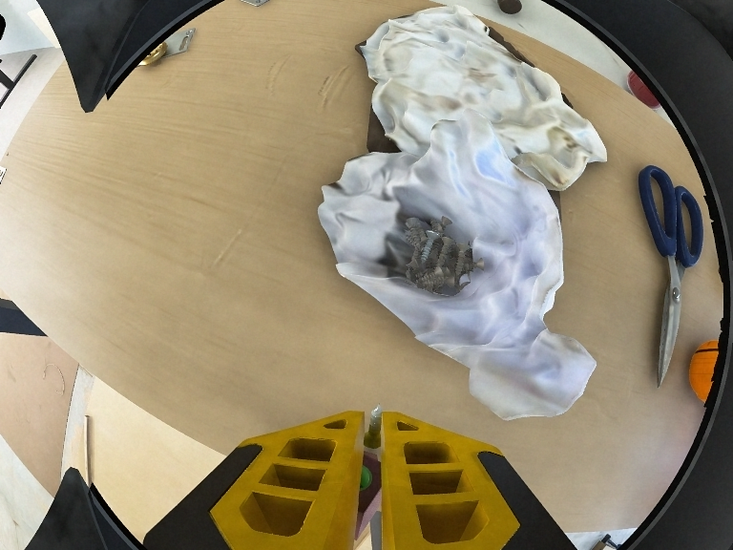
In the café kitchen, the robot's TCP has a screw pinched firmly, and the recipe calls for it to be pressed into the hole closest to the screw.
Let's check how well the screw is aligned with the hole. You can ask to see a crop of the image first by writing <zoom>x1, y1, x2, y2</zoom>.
<zoom>270, 370, 430, 530</zoom>
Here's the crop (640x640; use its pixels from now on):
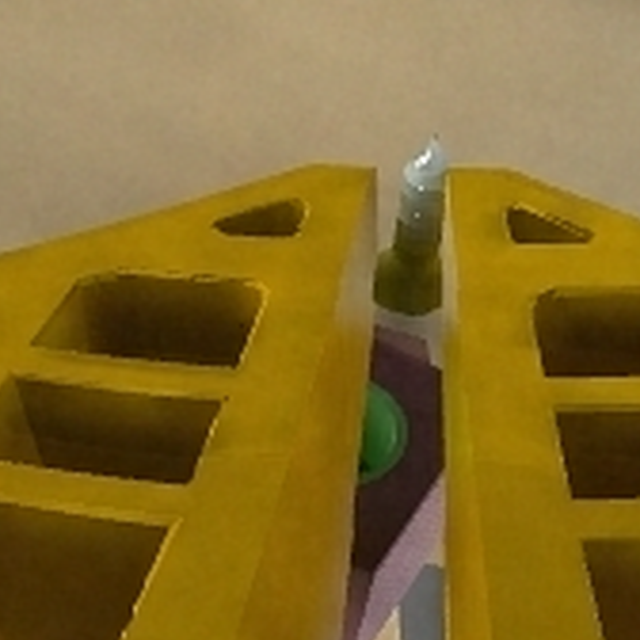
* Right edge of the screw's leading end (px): (454, 295)
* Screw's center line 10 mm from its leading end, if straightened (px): (427, 197)
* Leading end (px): (408, 288)
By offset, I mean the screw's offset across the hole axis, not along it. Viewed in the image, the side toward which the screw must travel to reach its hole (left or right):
Left
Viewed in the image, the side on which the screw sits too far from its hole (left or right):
Right
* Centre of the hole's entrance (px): (331, 426)
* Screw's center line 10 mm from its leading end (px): (424, 198)
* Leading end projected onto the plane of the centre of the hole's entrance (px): (381, 409)
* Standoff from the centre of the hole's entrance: 16.0 mm
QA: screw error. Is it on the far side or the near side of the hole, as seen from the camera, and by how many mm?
Far side, 3.0 mm
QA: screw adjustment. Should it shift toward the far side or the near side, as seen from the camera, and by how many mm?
Near side, 3.0 mm
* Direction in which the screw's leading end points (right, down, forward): [-0.11, 0.94, 0.32]
